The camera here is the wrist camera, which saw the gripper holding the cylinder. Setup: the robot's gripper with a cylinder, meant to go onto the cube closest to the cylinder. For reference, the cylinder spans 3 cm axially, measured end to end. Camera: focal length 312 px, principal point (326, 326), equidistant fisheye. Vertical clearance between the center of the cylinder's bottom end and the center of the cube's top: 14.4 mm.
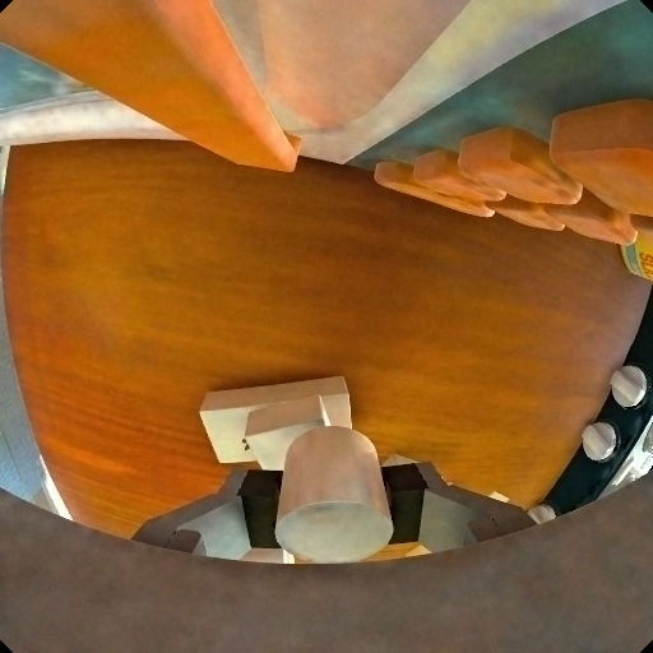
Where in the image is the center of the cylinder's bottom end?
(331, 461)
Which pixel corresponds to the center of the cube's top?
(295, 456)
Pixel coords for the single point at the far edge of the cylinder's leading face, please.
(332, 491)
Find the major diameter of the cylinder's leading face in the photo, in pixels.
91 px
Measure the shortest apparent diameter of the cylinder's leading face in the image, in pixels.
66 px
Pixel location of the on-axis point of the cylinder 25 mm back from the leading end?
(333, 523)
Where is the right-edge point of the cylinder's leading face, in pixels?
(376, 458)
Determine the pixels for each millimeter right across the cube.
2.7
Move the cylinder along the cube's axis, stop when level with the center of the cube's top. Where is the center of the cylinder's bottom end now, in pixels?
(326, 432)
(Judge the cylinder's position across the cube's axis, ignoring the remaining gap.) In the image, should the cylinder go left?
Yes
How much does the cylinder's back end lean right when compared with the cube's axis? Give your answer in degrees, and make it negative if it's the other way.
-5
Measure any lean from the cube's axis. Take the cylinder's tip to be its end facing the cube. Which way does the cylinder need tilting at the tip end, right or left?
Left
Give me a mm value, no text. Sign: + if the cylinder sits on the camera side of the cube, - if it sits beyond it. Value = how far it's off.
10
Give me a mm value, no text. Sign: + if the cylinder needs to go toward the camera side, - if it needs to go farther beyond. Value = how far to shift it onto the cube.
-10
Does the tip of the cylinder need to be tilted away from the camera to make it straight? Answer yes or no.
no
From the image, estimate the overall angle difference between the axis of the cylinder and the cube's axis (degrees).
7 deg
